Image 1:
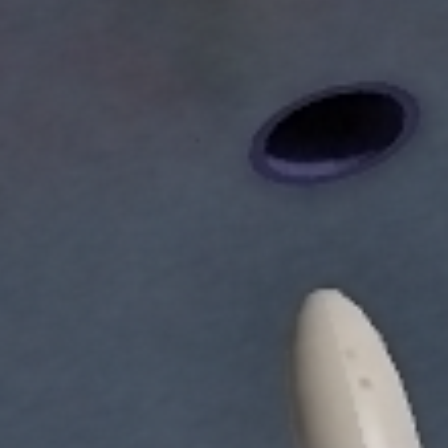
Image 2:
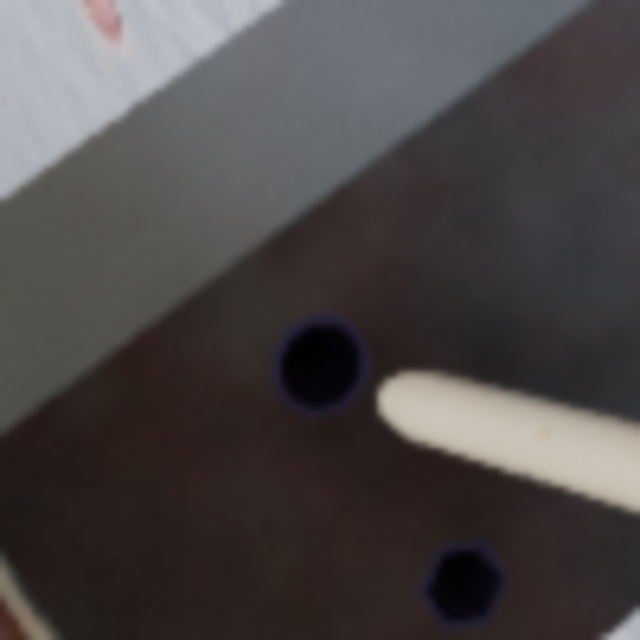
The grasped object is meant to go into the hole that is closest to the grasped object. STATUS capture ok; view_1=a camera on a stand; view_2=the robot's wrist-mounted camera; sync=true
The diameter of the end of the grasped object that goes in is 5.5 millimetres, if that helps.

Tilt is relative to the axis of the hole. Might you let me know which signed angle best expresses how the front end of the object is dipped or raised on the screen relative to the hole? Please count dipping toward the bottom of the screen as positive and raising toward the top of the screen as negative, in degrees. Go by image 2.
+3°

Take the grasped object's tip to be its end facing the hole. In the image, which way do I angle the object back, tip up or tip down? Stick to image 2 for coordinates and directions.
Tip up

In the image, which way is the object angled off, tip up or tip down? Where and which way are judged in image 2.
Tip down

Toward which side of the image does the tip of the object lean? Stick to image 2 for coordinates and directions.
Left

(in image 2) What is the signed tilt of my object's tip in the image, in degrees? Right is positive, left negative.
-12°

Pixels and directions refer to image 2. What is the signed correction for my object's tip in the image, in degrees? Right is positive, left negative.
12°

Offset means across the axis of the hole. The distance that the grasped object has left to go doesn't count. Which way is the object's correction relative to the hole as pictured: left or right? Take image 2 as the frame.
Left

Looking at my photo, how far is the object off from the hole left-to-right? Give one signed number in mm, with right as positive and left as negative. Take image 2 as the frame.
+3.2 mm

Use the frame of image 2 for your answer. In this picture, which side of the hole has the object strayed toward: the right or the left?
It has strayed toward the right.

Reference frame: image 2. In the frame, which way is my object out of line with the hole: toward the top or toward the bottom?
bottom
